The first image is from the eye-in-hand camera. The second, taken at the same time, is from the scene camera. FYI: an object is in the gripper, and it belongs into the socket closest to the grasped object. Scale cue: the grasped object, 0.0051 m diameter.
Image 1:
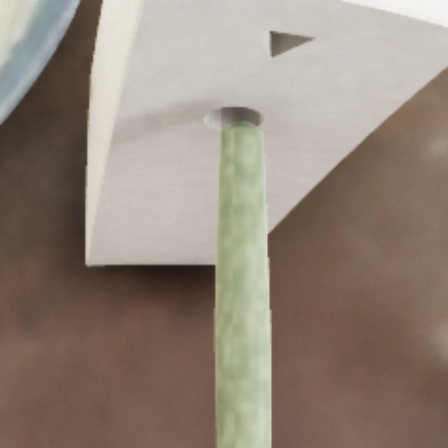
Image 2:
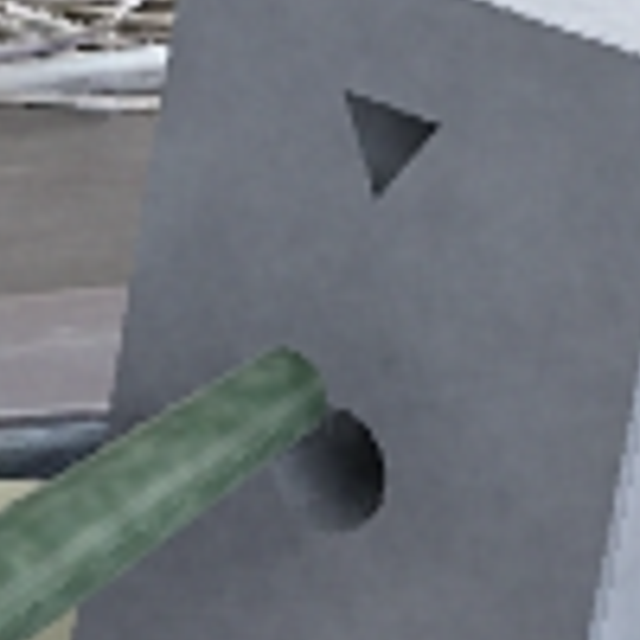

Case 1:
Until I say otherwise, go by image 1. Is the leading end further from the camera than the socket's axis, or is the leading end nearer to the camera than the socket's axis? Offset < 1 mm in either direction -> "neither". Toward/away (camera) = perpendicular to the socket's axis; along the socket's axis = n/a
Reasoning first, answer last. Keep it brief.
Image 1: leading end at (241, 124), socket at (233, 119)
Image 2: leading end at (300, 382), socket at (328, 469)
Let g be the gap along the axis, d the offset away from image 1's camera, and s the offset to the right in image 1
s ≈ 0.8 mm
In image 1 it looks 0.5 mm out along the axis: 0.88 g + 0.48 d = 0.5
In image 2 it looks -4.0 mm across the axis (down is positive): 0.92 d + 0.38 s = -4.0
Solving: g = 3.1 mm, d = -4.7 mm
Answer: Nearer
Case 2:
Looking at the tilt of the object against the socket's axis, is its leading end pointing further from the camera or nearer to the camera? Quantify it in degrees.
9° nearer
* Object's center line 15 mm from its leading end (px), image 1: (242, 267)
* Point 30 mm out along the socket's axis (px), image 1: (237, 392)
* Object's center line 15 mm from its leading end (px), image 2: (117, 505)
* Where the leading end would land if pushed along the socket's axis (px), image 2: (337, 367)
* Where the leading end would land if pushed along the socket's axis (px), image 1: (241, 98)
